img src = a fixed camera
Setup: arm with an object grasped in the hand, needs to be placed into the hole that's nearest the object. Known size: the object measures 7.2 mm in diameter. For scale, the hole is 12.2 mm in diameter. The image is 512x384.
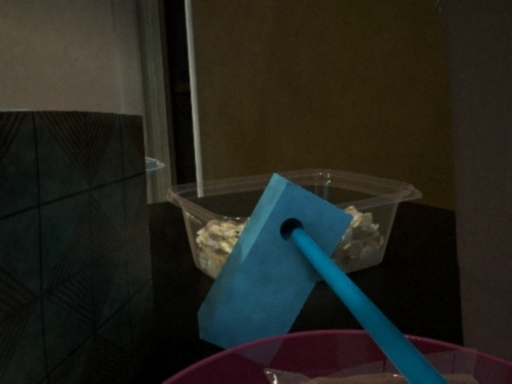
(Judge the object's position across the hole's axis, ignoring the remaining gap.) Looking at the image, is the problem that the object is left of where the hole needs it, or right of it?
It's right of it.
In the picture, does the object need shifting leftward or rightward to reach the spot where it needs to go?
It needs shifting leftward.
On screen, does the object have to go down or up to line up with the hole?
Up
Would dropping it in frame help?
No
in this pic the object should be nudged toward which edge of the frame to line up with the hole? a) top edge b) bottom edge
a
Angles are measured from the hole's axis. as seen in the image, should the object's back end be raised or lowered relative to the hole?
it should be raised.
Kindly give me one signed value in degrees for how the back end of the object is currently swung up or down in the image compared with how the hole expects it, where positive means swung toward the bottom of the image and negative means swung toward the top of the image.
+3°
